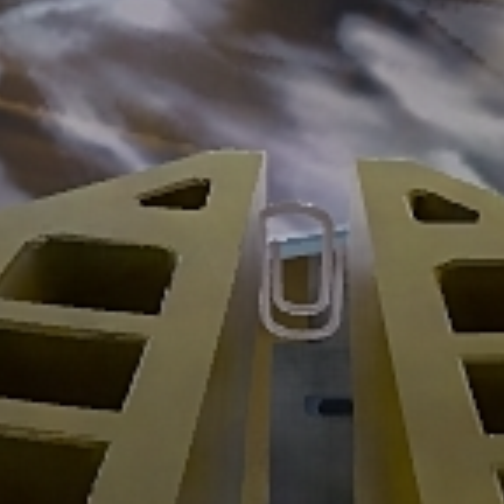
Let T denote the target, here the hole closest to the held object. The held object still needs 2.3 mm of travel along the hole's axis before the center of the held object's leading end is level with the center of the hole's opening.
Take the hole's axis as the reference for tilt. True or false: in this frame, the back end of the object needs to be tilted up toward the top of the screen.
False
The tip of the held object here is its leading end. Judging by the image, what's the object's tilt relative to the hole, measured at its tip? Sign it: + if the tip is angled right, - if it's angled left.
-6°
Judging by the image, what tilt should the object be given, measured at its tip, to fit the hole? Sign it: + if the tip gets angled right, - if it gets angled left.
6°
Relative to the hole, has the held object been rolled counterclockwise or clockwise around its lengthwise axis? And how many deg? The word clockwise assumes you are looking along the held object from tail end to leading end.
Clockwise, 1°
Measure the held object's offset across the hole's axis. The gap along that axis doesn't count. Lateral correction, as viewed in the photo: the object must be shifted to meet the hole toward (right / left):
Right
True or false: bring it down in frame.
True
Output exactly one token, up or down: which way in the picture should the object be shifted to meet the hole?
down
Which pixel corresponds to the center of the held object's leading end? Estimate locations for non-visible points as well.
(300, 336)
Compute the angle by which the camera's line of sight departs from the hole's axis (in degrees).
4°
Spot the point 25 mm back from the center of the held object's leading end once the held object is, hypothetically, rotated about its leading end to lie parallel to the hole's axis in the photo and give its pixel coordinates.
(268, 311)
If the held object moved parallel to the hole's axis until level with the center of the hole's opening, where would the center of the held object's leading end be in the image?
(302, 338)
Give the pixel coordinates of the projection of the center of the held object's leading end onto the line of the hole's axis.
(345, 404)
